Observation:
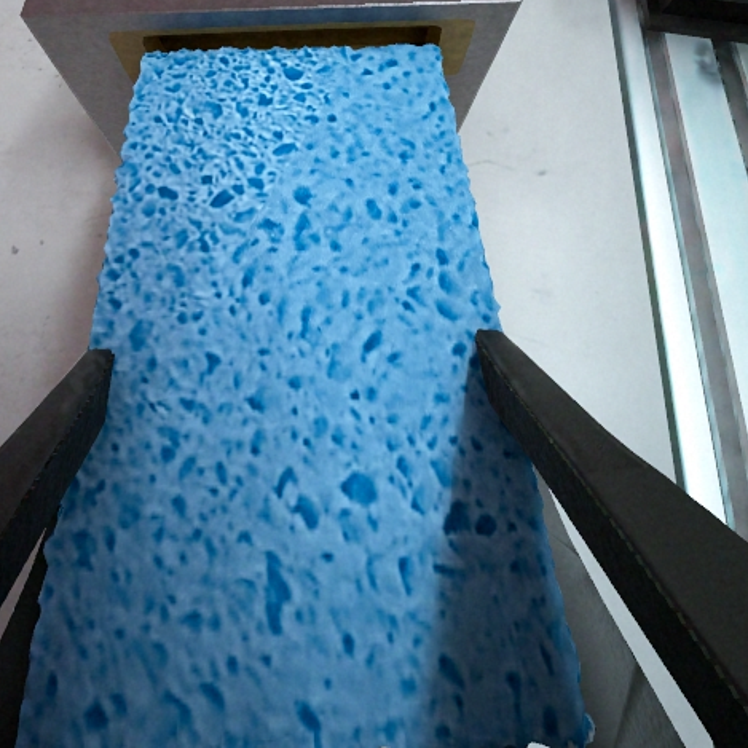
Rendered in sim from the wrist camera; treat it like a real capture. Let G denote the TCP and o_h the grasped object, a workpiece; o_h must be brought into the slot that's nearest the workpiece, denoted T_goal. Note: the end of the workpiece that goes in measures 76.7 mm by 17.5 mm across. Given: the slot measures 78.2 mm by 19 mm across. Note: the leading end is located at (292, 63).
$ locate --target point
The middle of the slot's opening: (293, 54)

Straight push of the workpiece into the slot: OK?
Yes. It's lined up and straight, so slide it straight in.
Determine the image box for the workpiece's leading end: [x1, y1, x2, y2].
[147, 39, 436, 85]
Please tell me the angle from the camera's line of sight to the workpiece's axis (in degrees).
50°
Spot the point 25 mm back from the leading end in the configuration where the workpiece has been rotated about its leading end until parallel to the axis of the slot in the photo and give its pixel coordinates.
(294, 143)
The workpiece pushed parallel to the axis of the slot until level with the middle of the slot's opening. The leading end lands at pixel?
(292, 54)
